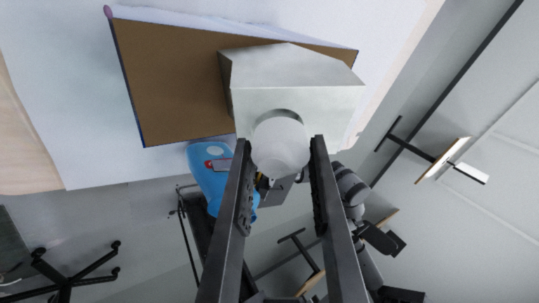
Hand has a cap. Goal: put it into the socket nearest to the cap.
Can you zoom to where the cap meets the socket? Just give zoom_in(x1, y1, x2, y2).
zoom_in(200, 70, 350, 220)
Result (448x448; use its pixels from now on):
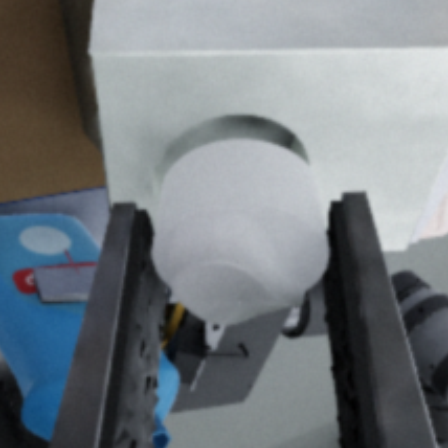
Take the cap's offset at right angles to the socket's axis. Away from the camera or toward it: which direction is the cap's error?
Toward the camera.
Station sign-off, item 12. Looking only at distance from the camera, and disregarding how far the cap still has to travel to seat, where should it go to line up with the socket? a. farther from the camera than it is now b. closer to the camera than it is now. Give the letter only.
a
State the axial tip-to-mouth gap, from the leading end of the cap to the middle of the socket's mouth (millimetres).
11.3 mm
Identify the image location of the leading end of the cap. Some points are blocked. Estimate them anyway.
[239, 199]
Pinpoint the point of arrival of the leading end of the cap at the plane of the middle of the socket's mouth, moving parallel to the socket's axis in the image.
[232, 163]
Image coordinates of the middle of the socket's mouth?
[231, 182]
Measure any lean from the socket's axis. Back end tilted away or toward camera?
away
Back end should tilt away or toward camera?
toward
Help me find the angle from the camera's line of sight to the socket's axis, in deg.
41 degrees
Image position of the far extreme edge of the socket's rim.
[242, 234]
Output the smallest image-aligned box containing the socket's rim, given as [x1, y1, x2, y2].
[152, 114, 309, 236]
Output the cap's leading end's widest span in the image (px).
158 px
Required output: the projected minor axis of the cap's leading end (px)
108 px
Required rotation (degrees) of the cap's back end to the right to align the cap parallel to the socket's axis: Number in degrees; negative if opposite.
9
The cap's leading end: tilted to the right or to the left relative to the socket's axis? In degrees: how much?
right, 9 degrees
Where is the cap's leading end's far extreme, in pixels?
[249, 246]
